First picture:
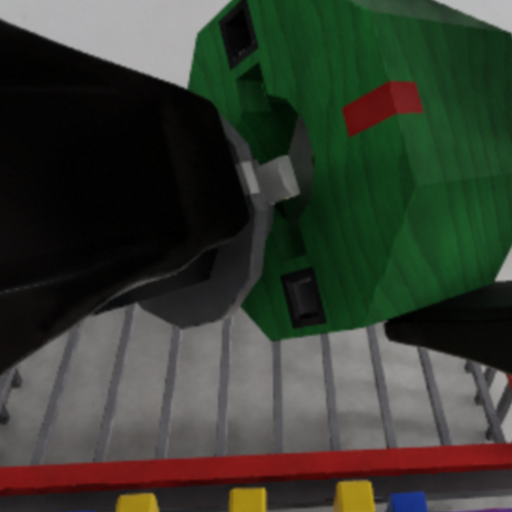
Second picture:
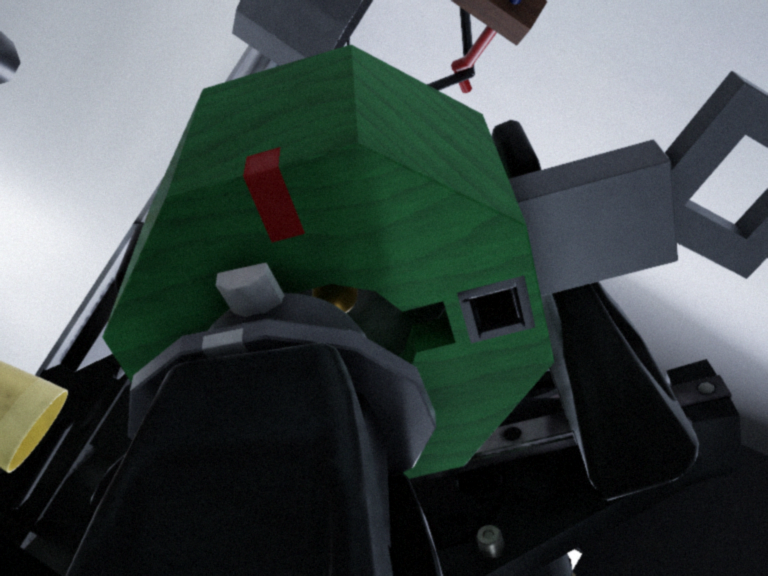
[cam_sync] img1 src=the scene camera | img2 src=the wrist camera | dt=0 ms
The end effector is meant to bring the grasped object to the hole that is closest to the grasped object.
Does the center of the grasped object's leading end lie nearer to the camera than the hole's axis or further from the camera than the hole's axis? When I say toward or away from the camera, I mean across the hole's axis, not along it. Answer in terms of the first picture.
Further

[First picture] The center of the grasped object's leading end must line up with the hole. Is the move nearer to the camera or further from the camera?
Nearer

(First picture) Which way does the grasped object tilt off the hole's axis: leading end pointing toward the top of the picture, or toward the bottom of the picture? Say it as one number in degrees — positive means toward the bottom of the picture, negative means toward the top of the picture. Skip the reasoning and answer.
-2

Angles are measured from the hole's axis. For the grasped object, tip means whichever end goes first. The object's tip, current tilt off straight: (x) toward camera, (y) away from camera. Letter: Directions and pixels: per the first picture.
y

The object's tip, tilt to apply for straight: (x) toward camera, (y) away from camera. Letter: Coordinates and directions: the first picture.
x

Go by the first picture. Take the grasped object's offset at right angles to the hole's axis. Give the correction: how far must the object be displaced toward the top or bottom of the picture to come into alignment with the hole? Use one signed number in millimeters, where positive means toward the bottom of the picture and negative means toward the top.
-6.6 mm

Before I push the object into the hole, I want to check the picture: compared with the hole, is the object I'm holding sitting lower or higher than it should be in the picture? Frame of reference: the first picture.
lower
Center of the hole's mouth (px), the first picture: (270, 162)
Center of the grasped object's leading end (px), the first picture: (232, 201)
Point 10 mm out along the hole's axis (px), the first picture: (224, 166)
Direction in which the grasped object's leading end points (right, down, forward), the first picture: [0.57, -0.15, 0.81]
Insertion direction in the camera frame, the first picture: [0.73, -0.13, 0.67]
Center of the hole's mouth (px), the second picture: (336, 351)
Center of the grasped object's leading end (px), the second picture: (288, 339)
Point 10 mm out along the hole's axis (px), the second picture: (337, 395)
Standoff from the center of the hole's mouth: 4.8 mm
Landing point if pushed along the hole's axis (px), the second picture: (289, 319)
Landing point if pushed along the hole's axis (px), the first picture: (252, 198)

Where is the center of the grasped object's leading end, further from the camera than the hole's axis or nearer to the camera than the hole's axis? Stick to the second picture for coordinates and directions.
Nearer

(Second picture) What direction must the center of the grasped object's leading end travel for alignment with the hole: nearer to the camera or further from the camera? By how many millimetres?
6.0 mm further
